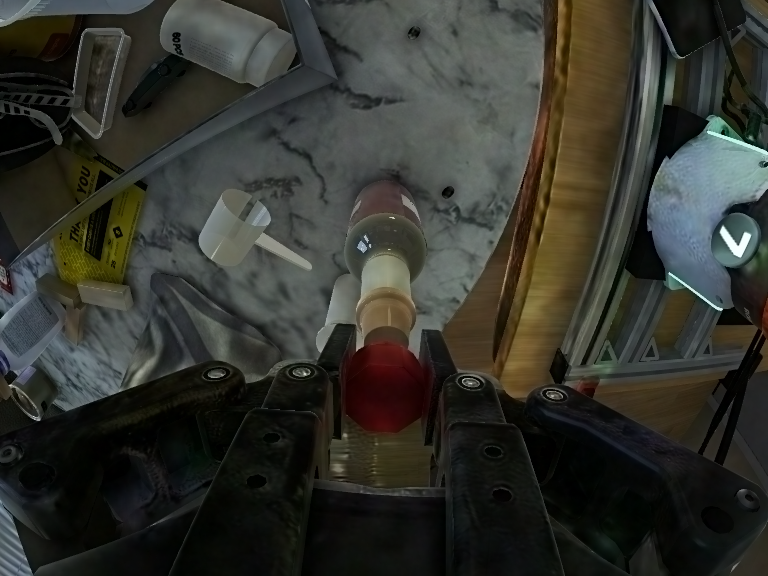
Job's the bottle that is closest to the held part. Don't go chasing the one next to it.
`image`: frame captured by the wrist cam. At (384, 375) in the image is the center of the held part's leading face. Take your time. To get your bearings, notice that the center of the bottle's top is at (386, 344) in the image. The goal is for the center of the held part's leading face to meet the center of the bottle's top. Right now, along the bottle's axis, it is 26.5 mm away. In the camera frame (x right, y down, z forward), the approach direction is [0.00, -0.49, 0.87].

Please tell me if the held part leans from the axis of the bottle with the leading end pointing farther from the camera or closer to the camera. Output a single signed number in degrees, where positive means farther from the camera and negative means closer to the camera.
14
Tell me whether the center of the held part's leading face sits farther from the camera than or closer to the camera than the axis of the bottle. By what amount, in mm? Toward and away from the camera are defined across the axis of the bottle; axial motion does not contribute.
8.7 mm closer
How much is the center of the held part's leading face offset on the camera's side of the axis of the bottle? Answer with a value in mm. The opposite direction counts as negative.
8.7
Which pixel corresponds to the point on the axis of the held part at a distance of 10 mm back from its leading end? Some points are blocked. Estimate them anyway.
(383, 392)
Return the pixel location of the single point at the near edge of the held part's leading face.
(384, 340)
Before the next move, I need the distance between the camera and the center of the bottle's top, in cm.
13.9 cm
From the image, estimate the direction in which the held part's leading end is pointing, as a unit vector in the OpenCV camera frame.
[0.02, -0.27, 0.96]
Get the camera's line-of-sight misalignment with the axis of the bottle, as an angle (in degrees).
39
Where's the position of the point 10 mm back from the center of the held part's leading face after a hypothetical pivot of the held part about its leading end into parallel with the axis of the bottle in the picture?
(384, 398)
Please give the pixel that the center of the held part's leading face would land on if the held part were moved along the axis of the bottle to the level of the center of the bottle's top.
(384, 326)
